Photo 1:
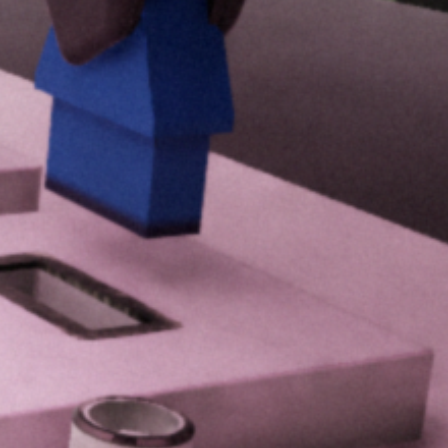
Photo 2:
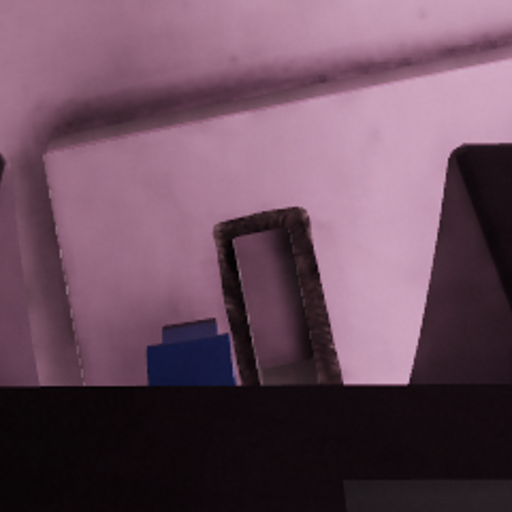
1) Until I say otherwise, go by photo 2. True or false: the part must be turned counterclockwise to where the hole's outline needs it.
True
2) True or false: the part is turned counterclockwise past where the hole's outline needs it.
False
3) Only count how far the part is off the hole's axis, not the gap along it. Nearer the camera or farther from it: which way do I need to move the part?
Nearer the camera.
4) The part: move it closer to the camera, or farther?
Closer
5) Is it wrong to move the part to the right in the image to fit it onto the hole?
No
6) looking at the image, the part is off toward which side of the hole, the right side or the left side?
the left side
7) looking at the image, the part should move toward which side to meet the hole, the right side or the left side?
the right side
